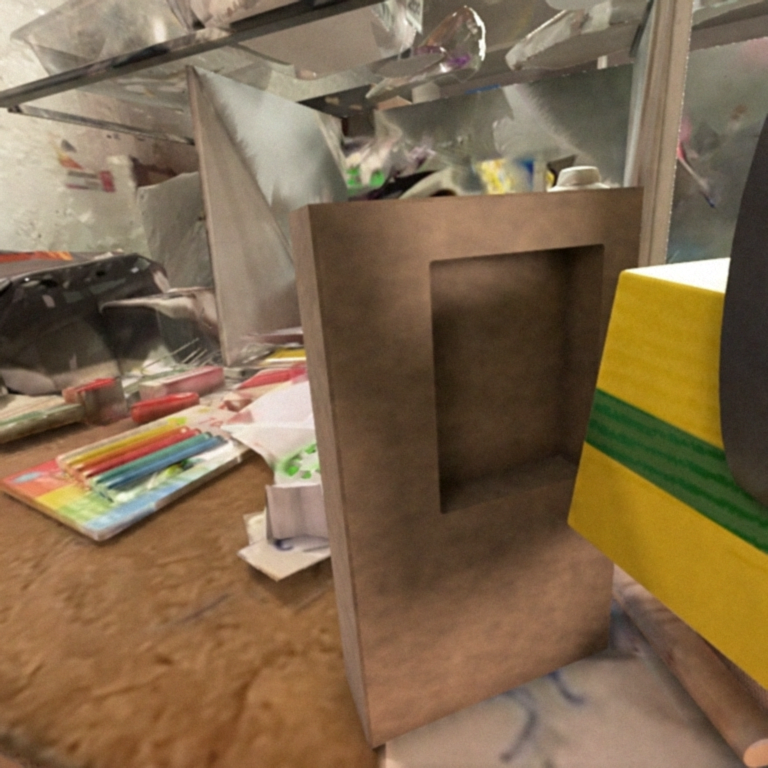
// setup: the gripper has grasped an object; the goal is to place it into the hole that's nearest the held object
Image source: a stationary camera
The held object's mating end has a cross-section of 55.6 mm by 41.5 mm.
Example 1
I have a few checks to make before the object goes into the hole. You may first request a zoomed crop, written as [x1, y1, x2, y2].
[308, 150, 768, 610]
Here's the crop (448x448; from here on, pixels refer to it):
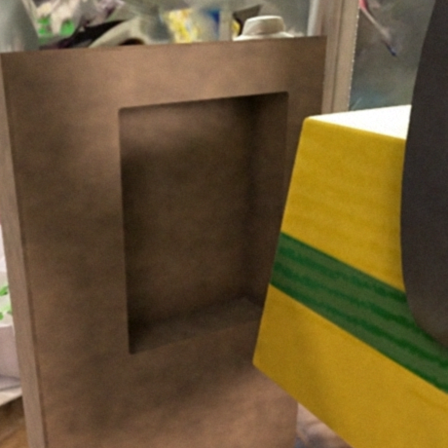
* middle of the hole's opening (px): [207, 225]
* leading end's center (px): [340, 236]
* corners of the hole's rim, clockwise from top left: [117, 107], [289, 90], [275, 314], [128, 355]
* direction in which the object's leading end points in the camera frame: [-0.45, -0.38, 0.81]
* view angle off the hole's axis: 39°
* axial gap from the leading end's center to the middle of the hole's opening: 17 mm
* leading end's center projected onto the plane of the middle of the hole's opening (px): [283, 218]
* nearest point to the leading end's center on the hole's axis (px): [256, 245]
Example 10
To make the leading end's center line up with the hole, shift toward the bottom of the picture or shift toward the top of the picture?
down
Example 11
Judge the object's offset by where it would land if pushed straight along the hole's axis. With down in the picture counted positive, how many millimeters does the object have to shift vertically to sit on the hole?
8 mm
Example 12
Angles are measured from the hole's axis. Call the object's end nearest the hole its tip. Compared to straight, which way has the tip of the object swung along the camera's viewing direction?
Toward the camera
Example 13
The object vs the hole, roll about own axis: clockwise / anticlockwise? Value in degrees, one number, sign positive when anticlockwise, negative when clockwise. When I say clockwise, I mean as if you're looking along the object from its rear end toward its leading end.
-1
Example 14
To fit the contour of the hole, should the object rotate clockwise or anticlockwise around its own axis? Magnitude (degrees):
anticlockwise, 1°
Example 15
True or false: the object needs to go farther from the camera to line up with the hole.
False
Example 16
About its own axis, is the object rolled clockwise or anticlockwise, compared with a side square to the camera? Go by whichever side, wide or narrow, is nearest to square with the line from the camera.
anticlockwise
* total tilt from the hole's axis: 11°
